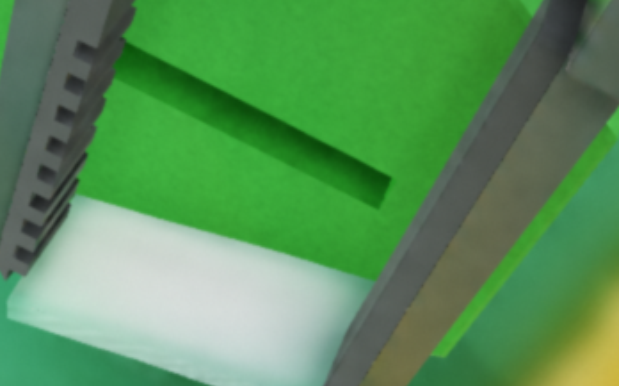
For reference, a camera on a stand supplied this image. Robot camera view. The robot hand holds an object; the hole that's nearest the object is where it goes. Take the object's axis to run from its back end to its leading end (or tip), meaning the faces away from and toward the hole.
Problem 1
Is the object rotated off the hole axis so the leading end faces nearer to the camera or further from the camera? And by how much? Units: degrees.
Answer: further, 1°

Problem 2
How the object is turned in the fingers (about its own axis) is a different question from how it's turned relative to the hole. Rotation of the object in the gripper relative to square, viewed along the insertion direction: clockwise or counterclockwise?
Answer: Counterclockwise

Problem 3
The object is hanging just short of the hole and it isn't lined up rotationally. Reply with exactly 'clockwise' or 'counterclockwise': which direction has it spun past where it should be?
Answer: counterclockwise

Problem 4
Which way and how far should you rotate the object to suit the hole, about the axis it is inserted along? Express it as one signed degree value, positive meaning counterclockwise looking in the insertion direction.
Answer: -13°

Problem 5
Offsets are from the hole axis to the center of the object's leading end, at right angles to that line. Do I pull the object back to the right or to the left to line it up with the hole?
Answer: left

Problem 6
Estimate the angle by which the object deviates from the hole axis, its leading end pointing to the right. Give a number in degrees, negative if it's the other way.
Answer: 0

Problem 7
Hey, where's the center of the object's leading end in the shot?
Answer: (222, 242)

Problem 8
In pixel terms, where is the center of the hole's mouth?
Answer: (246, 123)

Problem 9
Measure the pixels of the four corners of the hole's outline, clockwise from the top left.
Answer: (111, 34), (397, 178), (377, 211), (99, 70)

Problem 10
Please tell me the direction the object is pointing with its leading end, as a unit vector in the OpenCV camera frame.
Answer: [0.37, -0.69, 0.62]

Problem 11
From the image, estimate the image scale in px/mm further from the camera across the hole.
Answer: 5.8

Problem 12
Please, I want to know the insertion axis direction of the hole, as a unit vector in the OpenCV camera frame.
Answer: [0.38, -0.70, 0.60]

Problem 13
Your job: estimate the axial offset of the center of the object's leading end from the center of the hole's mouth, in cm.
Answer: 2.1 cm

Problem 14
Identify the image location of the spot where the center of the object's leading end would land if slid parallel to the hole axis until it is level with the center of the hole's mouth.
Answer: (277, 137)

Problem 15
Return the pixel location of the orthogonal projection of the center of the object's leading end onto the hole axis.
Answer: (188, 226)

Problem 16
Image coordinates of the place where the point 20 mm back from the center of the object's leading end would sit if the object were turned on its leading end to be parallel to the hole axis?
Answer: (161, 358)
